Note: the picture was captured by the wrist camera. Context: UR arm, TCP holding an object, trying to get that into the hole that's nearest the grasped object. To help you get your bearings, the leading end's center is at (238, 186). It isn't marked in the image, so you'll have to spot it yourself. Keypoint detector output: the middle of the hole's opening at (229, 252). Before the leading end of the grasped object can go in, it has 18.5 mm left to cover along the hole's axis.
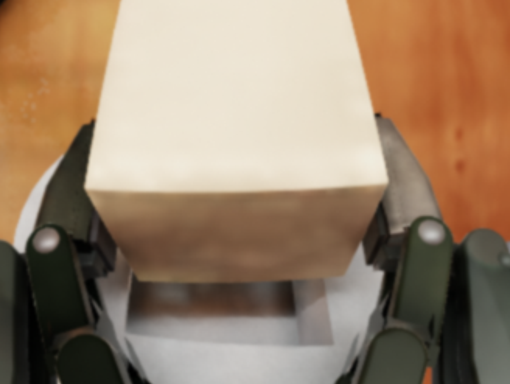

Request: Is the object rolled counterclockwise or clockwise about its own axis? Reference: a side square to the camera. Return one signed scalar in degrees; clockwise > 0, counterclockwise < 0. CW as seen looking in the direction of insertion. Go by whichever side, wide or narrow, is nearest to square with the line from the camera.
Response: 1

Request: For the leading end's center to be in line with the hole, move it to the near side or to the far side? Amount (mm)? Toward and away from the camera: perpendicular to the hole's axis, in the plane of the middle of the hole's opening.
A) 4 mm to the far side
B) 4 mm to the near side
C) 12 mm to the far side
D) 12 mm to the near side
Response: D

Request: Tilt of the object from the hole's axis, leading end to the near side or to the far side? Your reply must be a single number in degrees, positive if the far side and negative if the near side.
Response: 16

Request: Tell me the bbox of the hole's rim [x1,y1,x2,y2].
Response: [123, 165, 334, 345]

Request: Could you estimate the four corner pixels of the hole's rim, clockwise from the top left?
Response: (145, 165), (308, 185), (334, 345), (123, 333)

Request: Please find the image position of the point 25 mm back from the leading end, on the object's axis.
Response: (237, 144)

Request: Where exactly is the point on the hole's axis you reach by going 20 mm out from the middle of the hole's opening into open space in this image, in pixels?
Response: (242, 216)

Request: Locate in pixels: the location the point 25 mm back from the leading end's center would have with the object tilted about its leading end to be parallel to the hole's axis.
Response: (256, 130)
